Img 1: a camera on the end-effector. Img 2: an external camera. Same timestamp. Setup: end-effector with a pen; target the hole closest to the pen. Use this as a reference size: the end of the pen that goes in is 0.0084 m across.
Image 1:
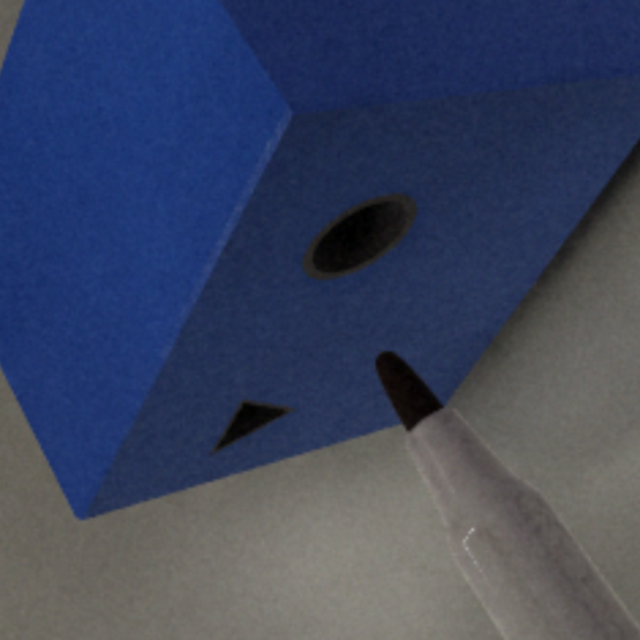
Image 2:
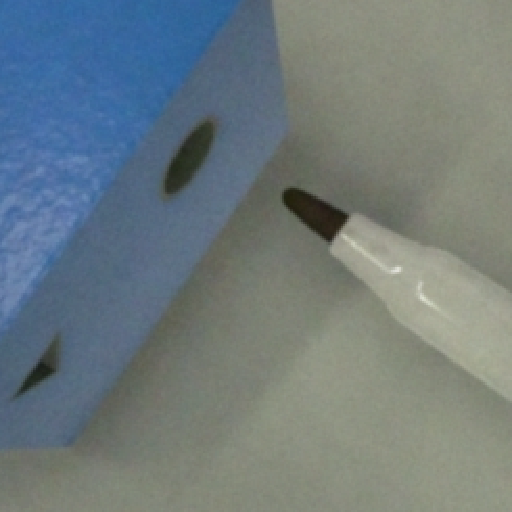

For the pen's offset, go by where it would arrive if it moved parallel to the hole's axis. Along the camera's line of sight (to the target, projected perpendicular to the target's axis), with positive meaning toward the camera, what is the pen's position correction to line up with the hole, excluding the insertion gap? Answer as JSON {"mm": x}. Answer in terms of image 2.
{"mm": -5.5}

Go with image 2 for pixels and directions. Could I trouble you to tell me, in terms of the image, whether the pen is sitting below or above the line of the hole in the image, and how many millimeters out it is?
Above, 2.3 mm

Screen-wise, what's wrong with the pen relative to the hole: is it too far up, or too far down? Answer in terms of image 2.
It's too far up on the screen.

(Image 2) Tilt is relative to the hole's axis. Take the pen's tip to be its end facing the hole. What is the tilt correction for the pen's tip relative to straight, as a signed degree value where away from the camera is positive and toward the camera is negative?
+3.4°

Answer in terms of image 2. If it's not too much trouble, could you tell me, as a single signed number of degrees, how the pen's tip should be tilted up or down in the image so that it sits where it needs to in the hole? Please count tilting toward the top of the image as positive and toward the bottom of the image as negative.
-2.2°

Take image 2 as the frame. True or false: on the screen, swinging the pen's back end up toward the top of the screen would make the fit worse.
False

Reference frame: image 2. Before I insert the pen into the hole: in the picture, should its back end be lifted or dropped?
Lifted
